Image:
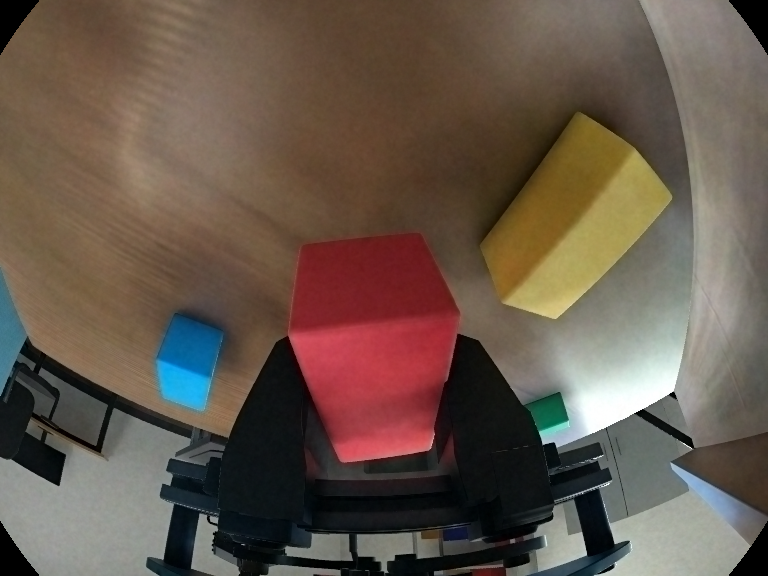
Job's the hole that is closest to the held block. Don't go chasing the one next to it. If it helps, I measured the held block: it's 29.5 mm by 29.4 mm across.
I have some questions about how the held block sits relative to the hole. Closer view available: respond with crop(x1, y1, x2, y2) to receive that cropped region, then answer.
crop(210, 200, 530, 520)
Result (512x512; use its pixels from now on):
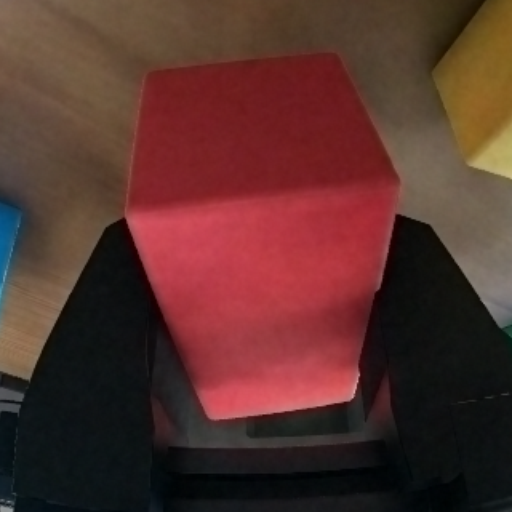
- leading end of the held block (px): (271, 350)
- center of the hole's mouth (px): (303, 380)
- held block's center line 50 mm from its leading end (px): (256, 181)
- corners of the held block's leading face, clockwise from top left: (199, 302), (326, 286), (354, 401), (207, 422)
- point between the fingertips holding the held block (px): (269, 265)
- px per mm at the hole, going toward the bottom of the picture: 3.5
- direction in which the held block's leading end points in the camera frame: [0.03, 0.78, 0.63]
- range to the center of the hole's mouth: 13.5 cm
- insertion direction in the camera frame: [0.02, 0.68, 0.73]
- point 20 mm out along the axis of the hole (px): (305, 358)
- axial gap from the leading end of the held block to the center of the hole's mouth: 28.0 mm
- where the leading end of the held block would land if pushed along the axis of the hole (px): (275, 383)
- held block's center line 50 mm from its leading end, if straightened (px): (259, 224)
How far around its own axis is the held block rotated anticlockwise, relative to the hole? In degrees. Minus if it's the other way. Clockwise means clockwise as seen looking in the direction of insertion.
6
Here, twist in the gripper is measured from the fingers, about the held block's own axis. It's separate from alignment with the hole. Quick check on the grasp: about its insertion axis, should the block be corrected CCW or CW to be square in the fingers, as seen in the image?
CW
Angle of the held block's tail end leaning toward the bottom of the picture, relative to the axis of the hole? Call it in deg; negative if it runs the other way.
-8
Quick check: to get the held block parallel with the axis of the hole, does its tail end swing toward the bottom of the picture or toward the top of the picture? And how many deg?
down, 8°
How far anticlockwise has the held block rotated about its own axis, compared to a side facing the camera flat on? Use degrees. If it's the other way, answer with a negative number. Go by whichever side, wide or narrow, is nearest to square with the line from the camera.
3
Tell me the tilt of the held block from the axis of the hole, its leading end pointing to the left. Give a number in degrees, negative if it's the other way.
-1
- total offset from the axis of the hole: 7.4 mm
